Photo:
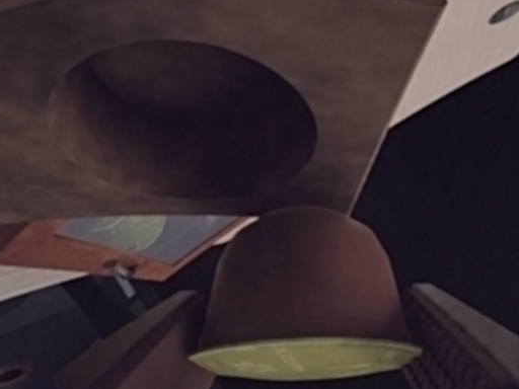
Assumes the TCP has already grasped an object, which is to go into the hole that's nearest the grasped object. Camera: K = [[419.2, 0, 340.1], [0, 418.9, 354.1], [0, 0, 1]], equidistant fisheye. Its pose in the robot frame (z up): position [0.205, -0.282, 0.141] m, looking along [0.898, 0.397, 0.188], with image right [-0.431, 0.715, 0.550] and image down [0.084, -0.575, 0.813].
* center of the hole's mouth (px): (178, 139)
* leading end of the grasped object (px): (303, 224)
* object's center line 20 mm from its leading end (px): (304, 303)
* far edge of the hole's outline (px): (189, 199)
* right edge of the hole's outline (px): (315, 150)
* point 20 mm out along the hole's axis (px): (160, 243)
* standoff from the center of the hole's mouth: 2.0 mm
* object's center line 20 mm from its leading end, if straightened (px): (299, 304)
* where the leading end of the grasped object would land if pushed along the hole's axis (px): (303, 217)

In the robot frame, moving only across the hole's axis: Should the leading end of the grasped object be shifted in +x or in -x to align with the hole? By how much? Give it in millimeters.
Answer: -x, 23.9 mm

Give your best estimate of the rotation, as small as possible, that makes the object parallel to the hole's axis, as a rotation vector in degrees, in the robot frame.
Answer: [2, 3, 3]

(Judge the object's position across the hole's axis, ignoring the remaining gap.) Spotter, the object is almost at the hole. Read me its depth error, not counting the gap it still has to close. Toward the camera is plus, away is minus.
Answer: -29.8 mm

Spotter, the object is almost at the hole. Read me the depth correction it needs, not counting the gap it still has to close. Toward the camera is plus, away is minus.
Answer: +29.8 mm

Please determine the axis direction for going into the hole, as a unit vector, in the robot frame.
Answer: [0.00, 0.63, -0.78]

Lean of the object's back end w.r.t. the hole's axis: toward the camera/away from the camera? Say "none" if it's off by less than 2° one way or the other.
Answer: toward
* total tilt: 4°
